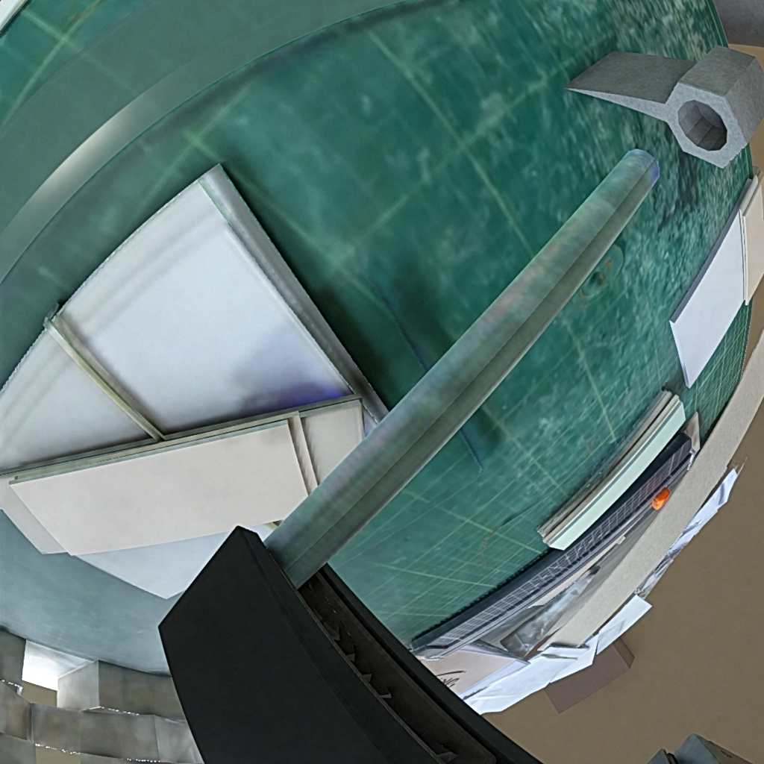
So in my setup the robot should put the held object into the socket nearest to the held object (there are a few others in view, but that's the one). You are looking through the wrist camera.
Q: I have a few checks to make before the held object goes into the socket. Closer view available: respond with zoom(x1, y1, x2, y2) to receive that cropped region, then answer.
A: zoom(514, 40, 764, 290)
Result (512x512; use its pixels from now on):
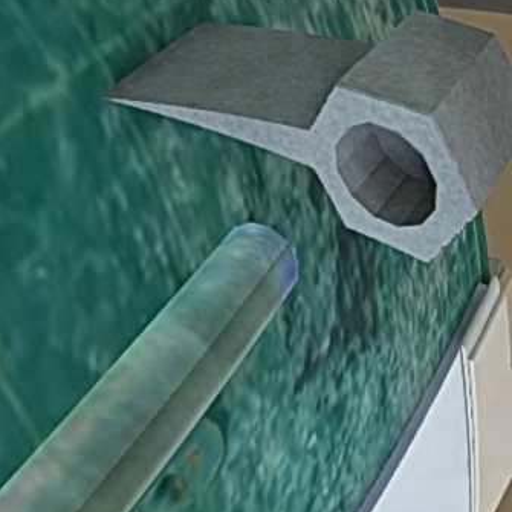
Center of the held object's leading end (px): (265, 254)
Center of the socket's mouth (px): (385, 175)
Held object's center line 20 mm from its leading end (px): (202, 335)
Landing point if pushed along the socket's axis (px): (346, 166)
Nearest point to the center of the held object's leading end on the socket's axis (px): (307, 266)

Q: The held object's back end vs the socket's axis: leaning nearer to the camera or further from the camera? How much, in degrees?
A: 13° nearer

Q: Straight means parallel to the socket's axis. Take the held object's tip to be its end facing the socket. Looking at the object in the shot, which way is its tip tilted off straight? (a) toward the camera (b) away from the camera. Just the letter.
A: b

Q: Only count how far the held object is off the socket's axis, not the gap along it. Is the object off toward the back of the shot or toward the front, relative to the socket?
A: Toward the back

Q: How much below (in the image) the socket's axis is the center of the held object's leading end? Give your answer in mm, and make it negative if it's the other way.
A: -4.4

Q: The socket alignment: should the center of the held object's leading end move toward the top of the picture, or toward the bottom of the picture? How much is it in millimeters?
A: 4.4 mm down
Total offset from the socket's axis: 5.9 mm
